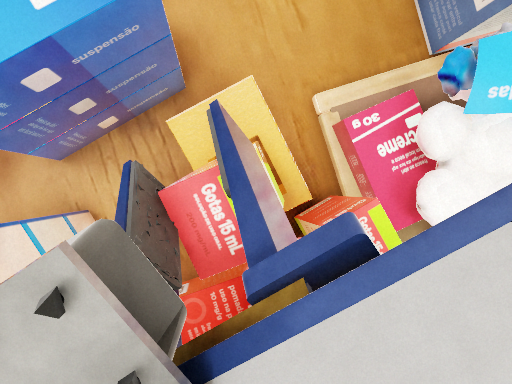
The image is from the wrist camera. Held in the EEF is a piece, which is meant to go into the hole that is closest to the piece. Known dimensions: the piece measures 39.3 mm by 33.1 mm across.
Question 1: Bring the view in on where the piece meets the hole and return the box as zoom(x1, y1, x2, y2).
zoom(130, 130, 340, 340)
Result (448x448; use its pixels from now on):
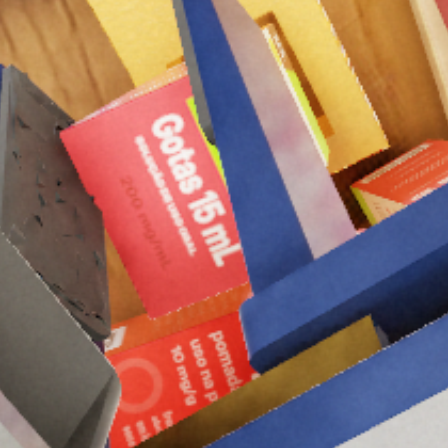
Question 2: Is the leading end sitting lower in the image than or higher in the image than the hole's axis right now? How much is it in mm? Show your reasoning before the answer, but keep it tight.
Leading end at (248, 110), hole at (251, 99)
Gap along the axis ≈ 6.3 mm
Pushed straight in, it lands at (248, 104)
Its miss has a component of 5.0 px down in the image
Scale that way ≈ 3.37 px/mm
Offset = 5.0 / 3.37 = 1.5 mm
So: Lower, 1.5 mm
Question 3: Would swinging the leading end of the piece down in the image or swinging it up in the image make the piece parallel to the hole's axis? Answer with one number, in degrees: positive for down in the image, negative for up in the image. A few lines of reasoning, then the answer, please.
Leading end at (248, 110)
50 mm back along its center line: (218, 150)
If it were straight, that would be at (241, 168)
The difference has a component of 18.0 px up in the image
At about 4.24 px/mm, that's 18.0 / 4.24 = 4.2 mm
Its back end leans asin(4.2 / 50) = 5° that way, so its leading end points down in the image
So: -5
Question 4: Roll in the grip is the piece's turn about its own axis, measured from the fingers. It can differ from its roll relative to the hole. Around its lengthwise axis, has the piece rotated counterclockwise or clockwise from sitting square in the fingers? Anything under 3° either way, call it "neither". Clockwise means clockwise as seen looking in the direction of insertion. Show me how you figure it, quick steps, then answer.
Across its leading end, its midline runs from (218, 46) to (276, 173)
Square in the fingers, that would run from (209, 51) to (286, 168)
So it's rolled about 9° clockwise
So: Clockwise
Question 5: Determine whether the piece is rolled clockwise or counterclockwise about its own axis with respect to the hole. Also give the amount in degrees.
Clockwise, 3°
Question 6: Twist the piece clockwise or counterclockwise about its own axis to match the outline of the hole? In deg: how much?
Counterclockwise, 3°
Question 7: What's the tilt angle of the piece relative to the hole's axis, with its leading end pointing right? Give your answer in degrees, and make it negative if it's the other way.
6
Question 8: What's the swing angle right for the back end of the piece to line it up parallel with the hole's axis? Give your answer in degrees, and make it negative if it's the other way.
6
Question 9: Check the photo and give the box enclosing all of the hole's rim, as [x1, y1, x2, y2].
[164, 9, 335, 184]
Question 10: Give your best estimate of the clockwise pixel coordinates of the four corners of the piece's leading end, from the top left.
(165, 70), (272, 22), (330, 151), (224, 194)
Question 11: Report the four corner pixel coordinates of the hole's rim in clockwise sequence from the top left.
(164, 64), (272, 9), (335, 134), (231, 184)
